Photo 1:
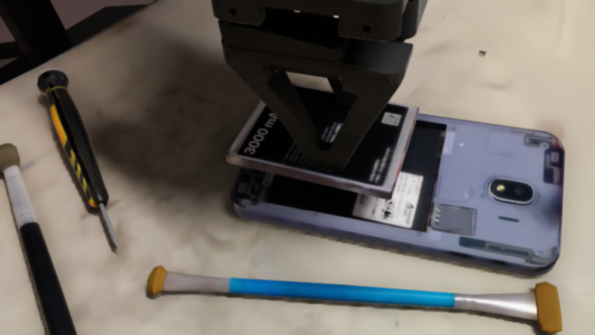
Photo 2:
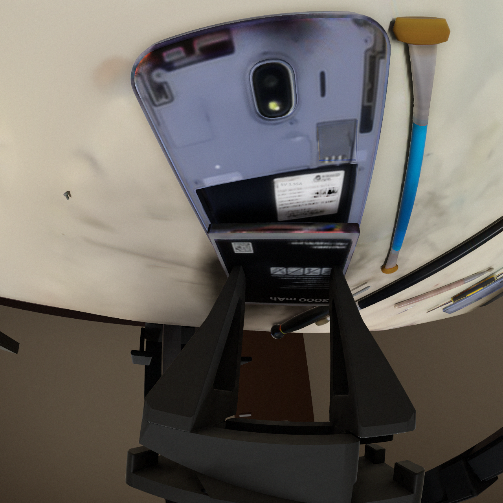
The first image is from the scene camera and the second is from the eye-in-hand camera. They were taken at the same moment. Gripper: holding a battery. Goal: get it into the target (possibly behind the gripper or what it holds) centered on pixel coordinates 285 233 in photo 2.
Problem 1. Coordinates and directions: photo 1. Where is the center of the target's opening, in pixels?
[357, 161]
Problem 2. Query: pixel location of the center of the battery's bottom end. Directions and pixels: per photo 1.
[325, 137]
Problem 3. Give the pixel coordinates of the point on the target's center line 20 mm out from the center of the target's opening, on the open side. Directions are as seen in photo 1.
[356, 136]
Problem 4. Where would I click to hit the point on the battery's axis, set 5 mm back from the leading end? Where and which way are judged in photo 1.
[326, 130]
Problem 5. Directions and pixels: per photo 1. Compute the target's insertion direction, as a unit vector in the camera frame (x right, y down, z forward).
[0.10, 0.60, 0.80]
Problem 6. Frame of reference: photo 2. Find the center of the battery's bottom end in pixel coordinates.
[285, 270]
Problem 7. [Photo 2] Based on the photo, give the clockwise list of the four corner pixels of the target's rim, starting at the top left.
[193, 189], [359, 162], [339, 261], [237, 277]
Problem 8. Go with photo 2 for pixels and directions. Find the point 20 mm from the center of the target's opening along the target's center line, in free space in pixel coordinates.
[291, 268]
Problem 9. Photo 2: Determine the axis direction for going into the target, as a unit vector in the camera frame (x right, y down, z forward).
[-0.07, -0.84, 0.54]
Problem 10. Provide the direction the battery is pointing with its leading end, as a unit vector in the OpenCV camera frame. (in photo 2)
[0.09, -0.84, 0.54]
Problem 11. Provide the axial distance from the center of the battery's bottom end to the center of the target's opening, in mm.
11.9 mm
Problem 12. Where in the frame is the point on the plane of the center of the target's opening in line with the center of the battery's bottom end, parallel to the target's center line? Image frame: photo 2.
[282, 251]
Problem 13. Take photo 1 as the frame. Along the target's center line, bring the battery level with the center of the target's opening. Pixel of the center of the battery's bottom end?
[327, 152]
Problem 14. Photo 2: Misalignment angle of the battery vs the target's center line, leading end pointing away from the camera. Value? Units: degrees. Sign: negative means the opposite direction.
+2
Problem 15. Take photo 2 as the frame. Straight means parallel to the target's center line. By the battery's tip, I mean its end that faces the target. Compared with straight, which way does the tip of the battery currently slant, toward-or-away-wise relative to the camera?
Away from the camera
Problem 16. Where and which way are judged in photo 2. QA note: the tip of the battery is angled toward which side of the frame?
Right
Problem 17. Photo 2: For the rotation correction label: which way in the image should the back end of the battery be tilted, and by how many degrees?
Right, 9°
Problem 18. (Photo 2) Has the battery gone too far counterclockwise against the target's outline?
No
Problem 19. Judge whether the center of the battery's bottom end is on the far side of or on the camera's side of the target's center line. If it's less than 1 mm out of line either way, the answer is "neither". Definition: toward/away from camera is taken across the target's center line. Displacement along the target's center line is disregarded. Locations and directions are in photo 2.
far side
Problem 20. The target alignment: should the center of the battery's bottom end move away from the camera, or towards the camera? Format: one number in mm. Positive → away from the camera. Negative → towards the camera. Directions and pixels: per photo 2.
-16.0
